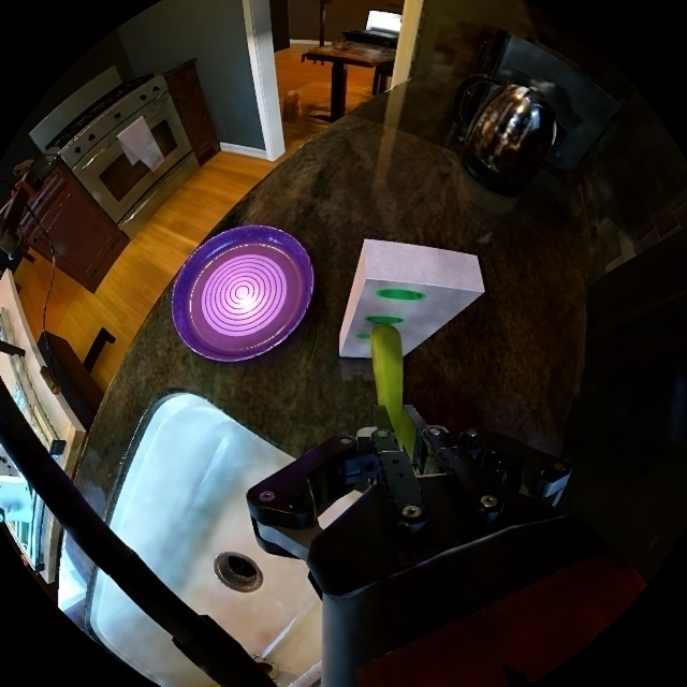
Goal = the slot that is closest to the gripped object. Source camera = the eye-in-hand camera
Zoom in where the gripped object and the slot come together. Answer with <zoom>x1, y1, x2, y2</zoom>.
<zoom>290, 270, 460, 440</zoom>
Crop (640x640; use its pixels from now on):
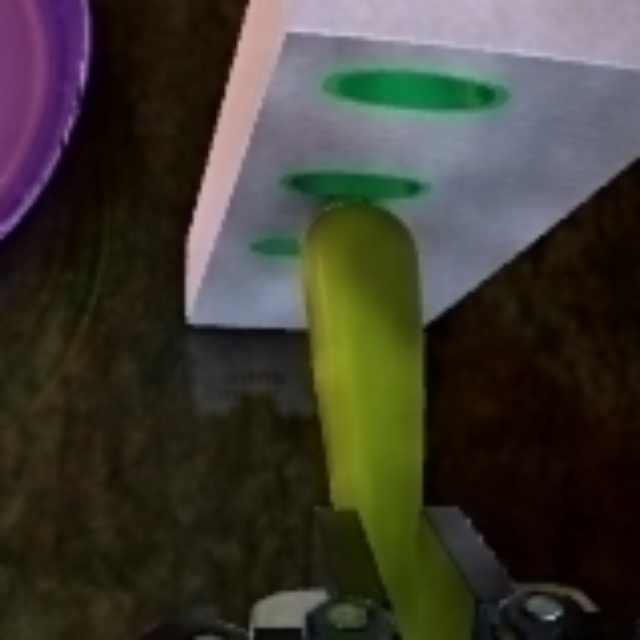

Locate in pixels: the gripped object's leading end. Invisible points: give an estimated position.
[355, 203]

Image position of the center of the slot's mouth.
[356, 185]

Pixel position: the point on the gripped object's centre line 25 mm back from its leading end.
[365, 325]

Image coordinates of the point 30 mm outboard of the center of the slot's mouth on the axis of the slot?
[360, 342]

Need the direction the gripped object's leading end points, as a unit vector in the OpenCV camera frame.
[-0.01, -0.92, 0.39]

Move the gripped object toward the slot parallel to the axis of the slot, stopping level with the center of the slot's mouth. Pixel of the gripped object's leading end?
[355, 198]

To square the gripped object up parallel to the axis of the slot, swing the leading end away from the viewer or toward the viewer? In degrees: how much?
6° toward

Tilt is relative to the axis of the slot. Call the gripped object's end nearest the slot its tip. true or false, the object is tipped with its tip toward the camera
false

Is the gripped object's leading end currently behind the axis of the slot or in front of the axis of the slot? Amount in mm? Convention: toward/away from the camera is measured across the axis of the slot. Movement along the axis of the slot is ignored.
6.7 mm behind

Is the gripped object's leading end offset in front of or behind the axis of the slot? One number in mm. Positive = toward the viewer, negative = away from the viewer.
-6.7

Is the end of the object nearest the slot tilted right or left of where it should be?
left

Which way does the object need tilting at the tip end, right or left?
Right
